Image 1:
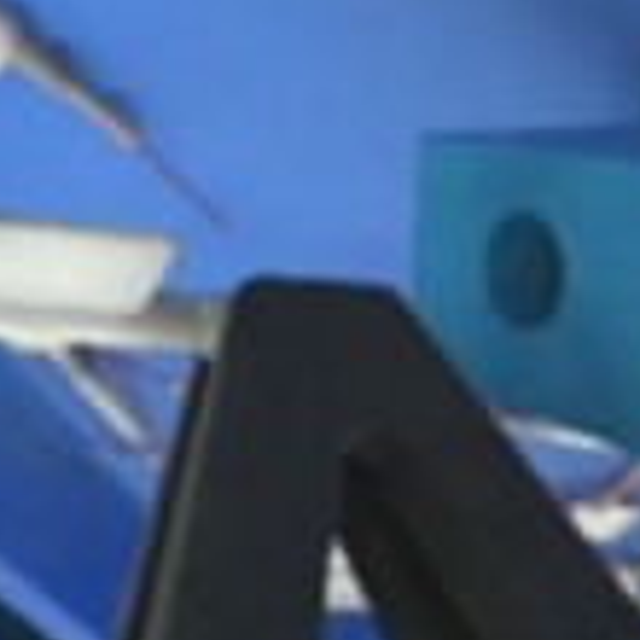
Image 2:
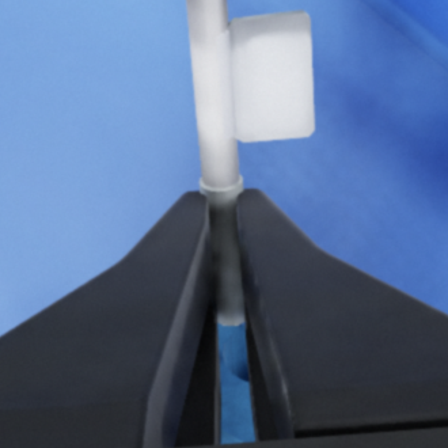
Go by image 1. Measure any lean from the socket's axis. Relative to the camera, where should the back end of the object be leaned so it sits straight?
Toward the camera
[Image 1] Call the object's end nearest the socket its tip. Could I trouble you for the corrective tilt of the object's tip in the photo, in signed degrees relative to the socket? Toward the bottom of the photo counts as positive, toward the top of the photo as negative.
-11.5°
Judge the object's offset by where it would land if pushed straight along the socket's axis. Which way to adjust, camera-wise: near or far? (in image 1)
Near.
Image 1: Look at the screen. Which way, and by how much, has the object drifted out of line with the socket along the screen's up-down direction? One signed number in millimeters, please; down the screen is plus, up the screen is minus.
+4.8 mm
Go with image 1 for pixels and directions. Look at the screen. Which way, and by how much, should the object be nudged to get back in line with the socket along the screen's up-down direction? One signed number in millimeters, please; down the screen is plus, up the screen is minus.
-4.8 mm
